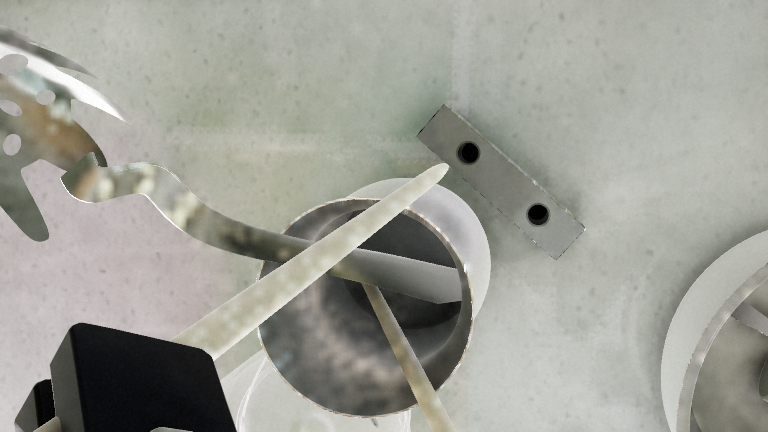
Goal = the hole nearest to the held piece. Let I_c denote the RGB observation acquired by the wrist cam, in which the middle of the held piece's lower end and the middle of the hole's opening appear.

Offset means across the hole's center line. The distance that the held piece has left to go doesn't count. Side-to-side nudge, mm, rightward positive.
2 mm
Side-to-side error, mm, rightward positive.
-2 mm
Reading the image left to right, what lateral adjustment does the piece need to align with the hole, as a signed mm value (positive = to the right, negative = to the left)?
+2 mm
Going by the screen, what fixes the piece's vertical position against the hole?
Bring it higher
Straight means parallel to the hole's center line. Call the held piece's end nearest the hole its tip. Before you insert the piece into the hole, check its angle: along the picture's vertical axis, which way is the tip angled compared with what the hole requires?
Up
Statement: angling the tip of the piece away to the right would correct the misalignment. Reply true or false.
false
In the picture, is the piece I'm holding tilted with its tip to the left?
No
